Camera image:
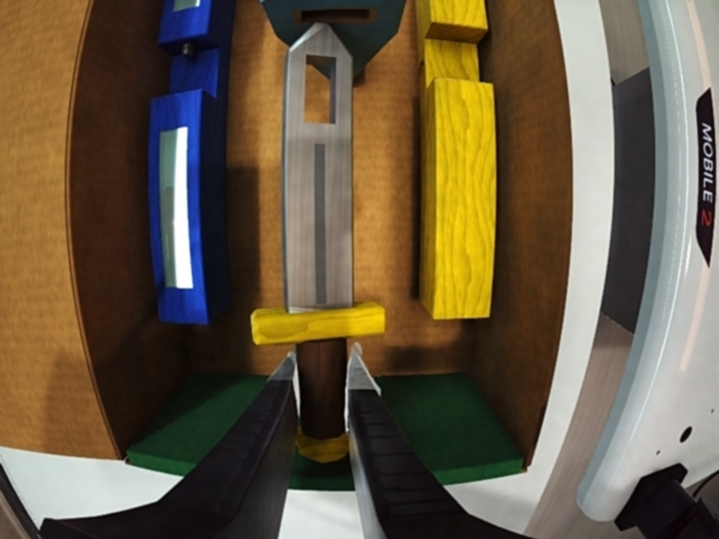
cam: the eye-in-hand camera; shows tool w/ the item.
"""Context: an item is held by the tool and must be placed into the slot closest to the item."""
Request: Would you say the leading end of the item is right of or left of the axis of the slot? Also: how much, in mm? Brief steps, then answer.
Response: Leading end at (319, 27), slot at (334, 16)
Gap along the axis ≈ 0.9 mm
Pushed straight in, it lands at (319, 24)
Its miss has a component of 15.0 px left
Scale that way ≈ 3.3 px/mm
Offset = 15.0 / 3.3 = 4.5 mm
So: 4.5 mm left

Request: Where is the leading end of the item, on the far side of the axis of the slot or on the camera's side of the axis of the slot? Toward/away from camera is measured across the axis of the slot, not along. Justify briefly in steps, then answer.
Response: Leading end at (319, 27), slot at (334, 16)
Gap along the axis ≈ 0.9 mm
Pushed straight in, it lands at (319, 24)
Its miss has a component of 8.3 px away from the camera
Scale that way ≈ 1.55 px/mm
Offset = 8.3 / 1.55 = 5.4 mm
So: Far side

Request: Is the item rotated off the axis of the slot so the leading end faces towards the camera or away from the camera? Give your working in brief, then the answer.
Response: If it were straight, the item would be seen about 60° from end-on
It's seen about 59° from end-on
Its rear end leans 60 - 59 = 1° towards the camera, so its leading end points away from the camera
So: Away

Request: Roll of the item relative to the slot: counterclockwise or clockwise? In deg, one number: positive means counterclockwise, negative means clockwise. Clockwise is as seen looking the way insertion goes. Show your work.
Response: Across its leading end, its midline runs from (310, 26) to (329, 28)
Matched to the slot, that would run from (309, 27) to (329, 26)
So it's rolled about 18° clockwise
So: -18

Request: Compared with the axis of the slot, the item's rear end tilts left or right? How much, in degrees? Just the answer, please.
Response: 1° left

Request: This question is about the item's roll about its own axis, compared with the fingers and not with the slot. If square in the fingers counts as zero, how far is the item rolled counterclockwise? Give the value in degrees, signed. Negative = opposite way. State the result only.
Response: -18
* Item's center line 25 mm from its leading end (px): (317, 97)
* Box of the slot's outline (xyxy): [297, 9, 371, 24]
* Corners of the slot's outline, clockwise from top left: (297, 11), (371, 9), (370, 22), (301, 24)
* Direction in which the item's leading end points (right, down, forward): [0.00, -0.99, -0.14]
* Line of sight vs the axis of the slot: 59°
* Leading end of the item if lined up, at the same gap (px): (334, 18)
